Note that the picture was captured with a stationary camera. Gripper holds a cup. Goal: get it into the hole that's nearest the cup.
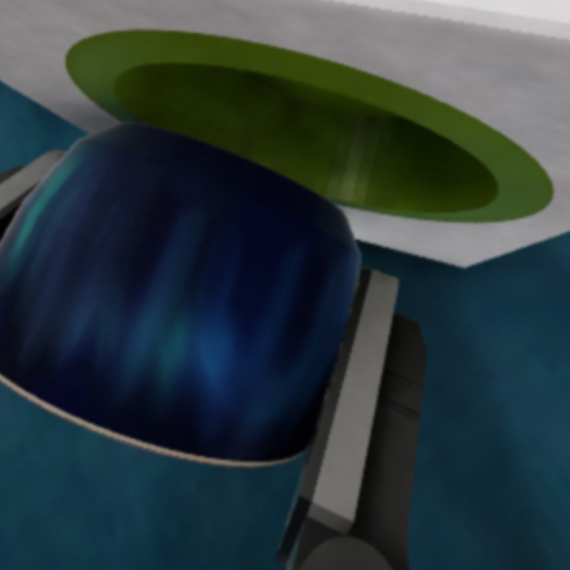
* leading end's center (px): (235, 174)
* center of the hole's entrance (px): (300, 156)
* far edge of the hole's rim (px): (282, 185)
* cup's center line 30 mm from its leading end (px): (166, 329)
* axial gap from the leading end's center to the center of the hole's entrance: 3.4 mm
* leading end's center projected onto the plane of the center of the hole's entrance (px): (240, 159)
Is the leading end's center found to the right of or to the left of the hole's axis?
left
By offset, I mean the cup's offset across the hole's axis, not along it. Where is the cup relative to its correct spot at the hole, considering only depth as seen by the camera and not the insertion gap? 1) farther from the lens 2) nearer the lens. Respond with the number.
1
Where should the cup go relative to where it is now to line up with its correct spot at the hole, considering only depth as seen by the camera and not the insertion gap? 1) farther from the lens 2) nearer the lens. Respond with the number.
2
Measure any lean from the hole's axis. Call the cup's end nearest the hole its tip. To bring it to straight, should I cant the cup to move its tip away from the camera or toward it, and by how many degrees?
Tip away from the camera, 2°
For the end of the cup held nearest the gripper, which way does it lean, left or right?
left
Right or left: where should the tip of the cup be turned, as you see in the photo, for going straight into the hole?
left
